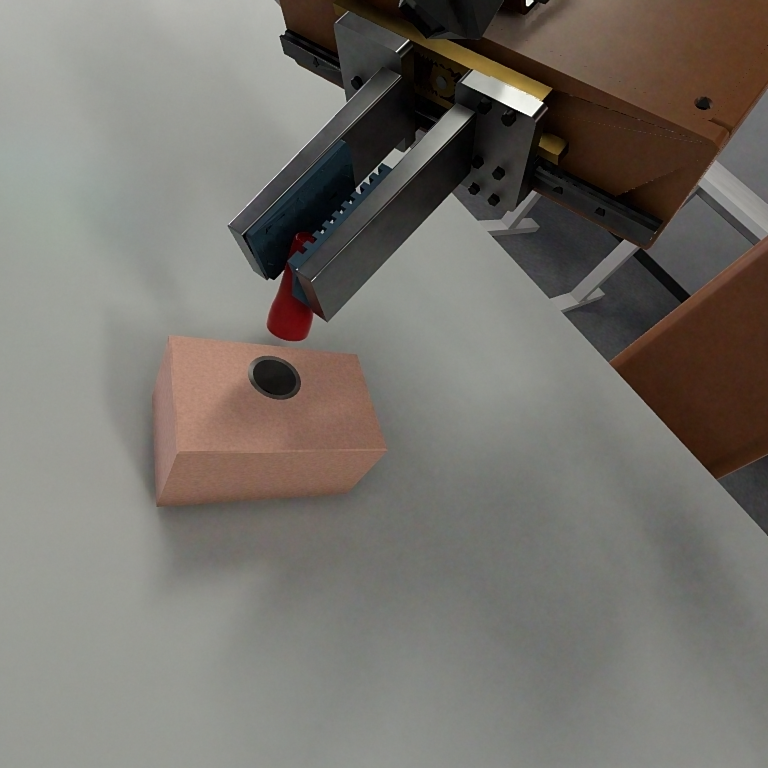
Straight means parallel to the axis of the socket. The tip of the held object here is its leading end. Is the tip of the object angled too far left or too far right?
Too far right

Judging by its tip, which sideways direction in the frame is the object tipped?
Right

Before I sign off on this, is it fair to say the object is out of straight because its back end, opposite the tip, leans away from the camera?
Yes

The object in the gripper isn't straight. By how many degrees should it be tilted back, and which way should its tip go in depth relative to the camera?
8°, tip away from the camera

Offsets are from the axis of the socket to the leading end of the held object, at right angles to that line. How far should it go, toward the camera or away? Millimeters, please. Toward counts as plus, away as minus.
+4.9 mm

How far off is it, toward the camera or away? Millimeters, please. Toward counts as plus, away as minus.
-4.9 mm

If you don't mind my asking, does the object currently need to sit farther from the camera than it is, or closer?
closer

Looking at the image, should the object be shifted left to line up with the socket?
No
